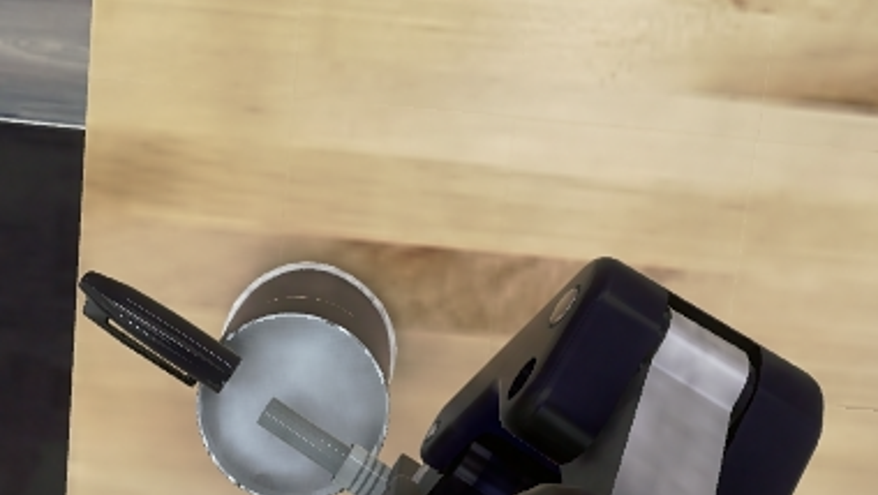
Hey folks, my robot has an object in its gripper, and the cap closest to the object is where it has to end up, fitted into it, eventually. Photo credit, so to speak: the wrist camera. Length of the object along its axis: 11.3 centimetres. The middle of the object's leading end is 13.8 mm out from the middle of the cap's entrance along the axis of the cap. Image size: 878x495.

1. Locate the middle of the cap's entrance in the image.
(230, 376)

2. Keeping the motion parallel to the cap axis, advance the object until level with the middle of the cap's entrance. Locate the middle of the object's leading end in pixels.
(225, 383)

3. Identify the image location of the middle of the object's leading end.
(265, 409)

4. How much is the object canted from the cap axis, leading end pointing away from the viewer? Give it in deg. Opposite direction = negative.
9

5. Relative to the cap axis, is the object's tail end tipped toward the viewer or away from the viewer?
Toward

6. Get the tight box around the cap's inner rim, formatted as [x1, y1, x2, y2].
[220, 361, 240, 390]

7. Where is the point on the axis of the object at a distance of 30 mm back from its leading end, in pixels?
(353, 468)

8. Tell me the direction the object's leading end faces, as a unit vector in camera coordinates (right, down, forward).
[-0.84, -0.54, 0.09]

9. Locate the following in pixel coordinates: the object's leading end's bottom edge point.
(256, 423)

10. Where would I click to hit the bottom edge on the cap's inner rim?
(220, 390)

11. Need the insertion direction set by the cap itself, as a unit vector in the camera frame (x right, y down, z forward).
[-0.82, -0.57, -0.06]
